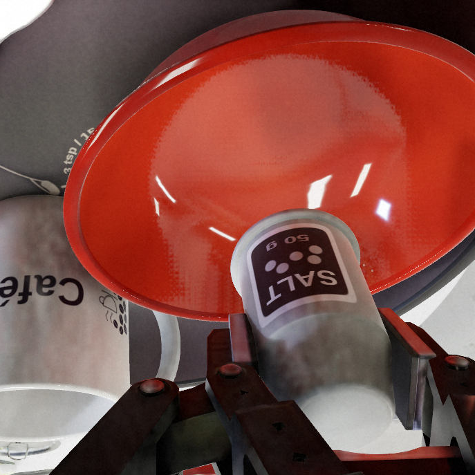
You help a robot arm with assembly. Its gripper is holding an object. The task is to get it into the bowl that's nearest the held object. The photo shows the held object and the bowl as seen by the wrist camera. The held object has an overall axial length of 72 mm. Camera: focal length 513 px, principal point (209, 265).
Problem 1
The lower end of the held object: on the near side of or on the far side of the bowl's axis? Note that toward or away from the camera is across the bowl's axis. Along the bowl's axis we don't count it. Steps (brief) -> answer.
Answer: Leading end at (293, 261), bowl at (284, 226)
Gap along the axis ≈ 15.4 mm
Pushed straight in, it lands at (286, 227)
Its miss has a component of 1.9 px to the far side
Scale that way ≈ 1.51 px/mm
Offset = 1.9 / 1.51 = 1.3 mm
Final answer: Far side
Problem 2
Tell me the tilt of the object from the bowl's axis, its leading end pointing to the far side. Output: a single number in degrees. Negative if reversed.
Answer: 23
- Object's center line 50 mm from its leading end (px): (322, 362)
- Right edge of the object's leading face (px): (357, 246)
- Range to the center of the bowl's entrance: 19.6 cm
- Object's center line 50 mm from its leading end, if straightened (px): (324, 396)
